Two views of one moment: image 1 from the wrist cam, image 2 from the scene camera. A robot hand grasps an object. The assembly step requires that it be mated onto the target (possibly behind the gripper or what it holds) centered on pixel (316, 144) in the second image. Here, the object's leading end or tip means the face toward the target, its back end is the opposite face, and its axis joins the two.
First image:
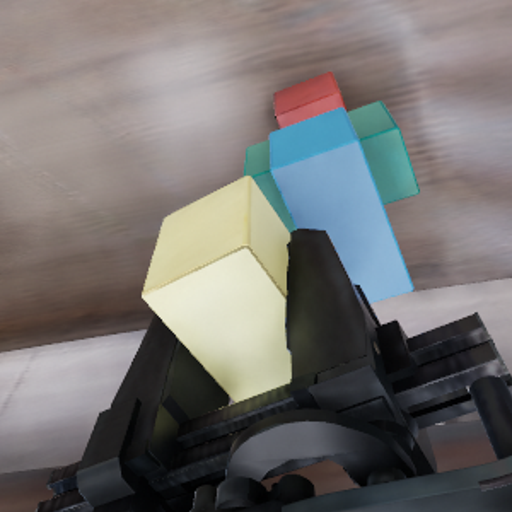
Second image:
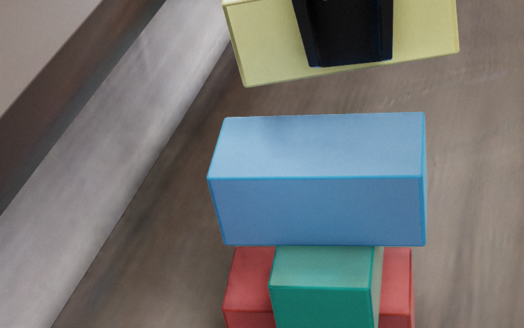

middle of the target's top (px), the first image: [345, 233]
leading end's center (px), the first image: [261, 271]
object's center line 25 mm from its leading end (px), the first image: [262, 345]
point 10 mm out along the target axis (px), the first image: [350, 253]
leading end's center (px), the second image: [346, 45]
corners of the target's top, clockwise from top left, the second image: [223, 115], [425, 110], [424, 177], [203, 179]
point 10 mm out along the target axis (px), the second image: [312, 116]
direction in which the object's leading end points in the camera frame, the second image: [0.20, 0.74, 0.64]
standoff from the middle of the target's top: 16.2 mm
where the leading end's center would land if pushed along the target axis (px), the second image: [351, 90]
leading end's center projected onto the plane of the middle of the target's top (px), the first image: [262, 237]
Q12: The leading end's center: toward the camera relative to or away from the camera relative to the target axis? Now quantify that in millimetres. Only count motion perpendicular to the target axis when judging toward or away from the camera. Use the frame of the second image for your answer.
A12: away, 23.8 mm
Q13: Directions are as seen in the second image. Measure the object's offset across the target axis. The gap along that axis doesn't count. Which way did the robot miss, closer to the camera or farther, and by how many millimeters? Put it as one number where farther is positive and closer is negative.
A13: +23.8 mm
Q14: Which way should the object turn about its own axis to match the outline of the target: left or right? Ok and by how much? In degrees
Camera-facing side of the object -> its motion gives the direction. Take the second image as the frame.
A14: left, 8 degrees
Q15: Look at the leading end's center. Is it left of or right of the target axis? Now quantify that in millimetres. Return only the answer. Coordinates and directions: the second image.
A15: right, 12.1 mm
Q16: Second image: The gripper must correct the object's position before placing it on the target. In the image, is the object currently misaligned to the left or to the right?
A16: To the right
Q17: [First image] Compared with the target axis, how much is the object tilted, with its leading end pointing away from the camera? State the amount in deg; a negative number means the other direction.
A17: -3
